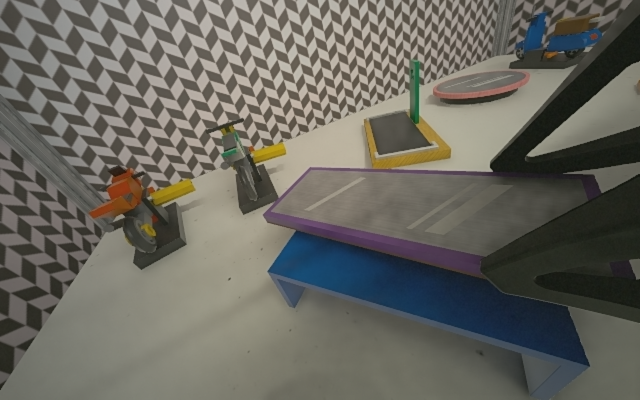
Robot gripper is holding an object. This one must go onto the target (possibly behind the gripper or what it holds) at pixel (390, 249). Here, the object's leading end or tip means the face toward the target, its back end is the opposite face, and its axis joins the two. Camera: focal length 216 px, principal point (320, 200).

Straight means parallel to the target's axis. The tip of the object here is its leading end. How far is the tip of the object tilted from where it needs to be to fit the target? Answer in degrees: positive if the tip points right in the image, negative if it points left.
+3.3°
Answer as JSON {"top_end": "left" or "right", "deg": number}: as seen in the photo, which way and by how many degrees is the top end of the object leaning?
{"top_end": "left", "deg": 3.3}
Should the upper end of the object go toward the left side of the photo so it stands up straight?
No
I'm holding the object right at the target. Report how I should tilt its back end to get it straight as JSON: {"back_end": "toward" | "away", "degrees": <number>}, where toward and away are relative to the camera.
{"back_end": "away", "degrees": 1.6}
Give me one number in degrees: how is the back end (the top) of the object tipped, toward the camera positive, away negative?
+1.6°
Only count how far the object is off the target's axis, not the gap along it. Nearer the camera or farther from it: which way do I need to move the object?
Nearer the camera.
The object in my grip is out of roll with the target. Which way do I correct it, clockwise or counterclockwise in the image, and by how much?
Counterclockwise, by 7.5°.
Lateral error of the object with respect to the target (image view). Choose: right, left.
Right
